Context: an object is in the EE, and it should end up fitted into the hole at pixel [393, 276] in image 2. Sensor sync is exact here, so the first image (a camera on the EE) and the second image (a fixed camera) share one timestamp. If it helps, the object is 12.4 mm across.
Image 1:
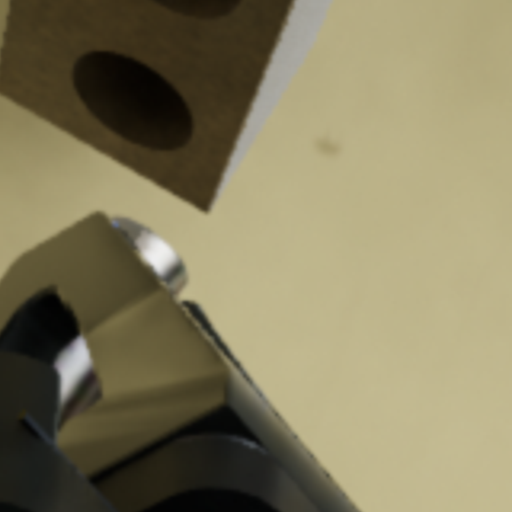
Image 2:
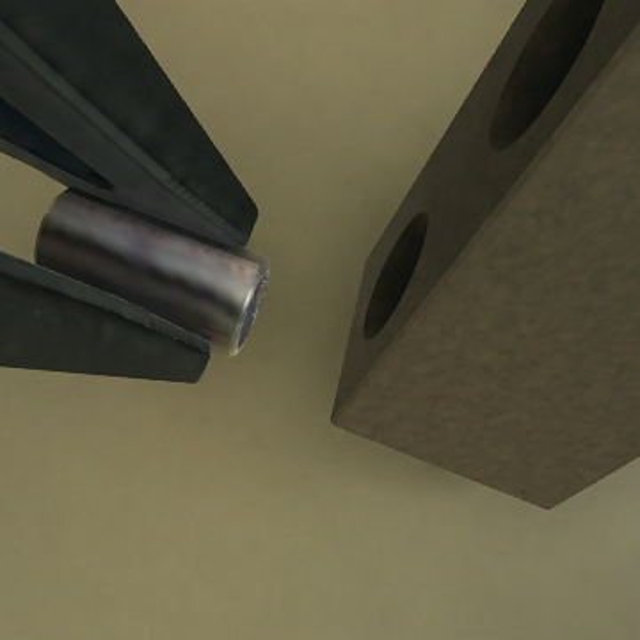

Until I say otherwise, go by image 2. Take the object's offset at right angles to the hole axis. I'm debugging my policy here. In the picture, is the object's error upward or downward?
Downward
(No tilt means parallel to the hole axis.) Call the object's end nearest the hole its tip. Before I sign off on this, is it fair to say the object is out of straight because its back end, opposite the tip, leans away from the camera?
Yes
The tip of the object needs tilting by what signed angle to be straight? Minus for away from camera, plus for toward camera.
-8.7°
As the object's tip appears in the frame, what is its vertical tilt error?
Tip tilted up
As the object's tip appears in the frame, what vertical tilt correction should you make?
Tip tilted down
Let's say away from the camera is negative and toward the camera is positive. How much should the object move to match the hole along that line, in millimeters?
-5.7 mm
